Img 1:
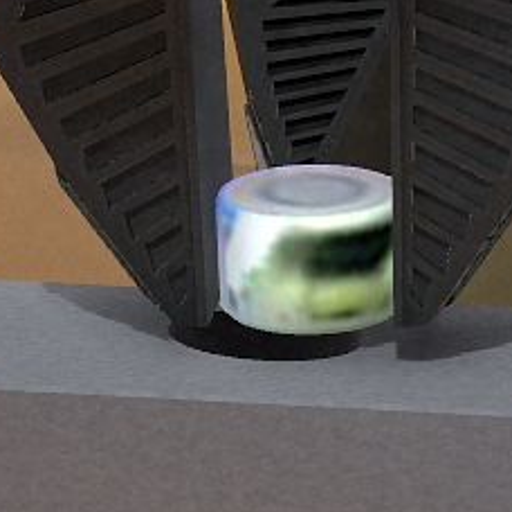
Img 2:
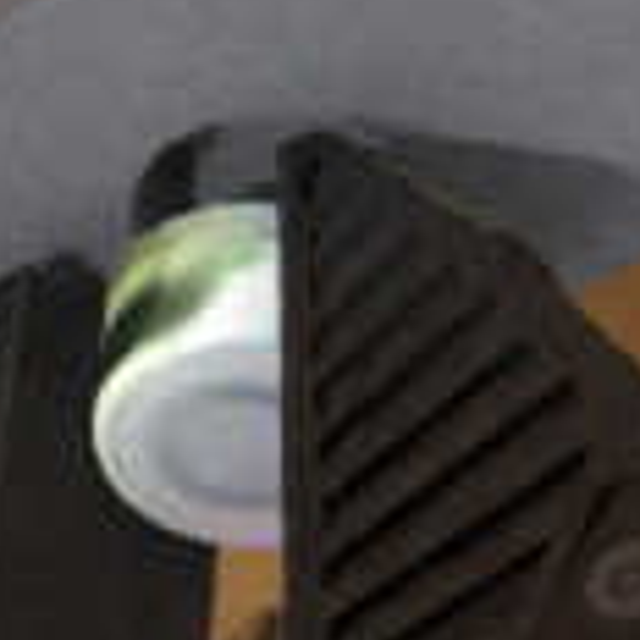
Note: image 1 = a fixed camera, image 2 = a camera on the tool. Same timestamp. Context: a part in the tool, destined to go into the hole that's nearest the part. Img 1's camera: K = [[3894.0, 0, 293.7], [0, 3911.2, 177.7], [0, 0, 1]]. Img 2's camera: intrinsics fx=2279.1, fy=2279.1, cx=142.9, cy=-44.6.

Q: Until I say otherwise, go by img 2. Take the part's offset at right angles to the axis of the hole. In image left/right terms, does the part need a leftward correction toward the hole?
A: No
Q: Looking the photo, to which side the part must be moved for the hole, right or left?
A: Right
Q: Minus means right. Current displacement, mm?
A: 1.9 mm
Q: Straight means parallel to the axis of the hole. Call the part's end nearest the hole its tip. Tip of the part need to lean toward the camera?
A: Yes
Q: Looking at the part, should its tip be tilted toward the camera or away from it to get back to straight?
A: toward
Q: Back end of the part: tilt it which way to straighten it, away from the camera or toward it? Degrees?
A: Away from the camera, 6°
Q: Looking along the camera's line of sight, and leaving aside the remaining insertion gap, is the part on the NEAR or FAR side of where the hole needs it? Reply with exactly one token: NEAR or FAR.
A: FAR
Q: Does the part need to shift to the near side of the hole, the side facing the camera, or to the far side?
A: near
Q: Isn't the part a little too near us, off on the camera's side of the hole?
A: No
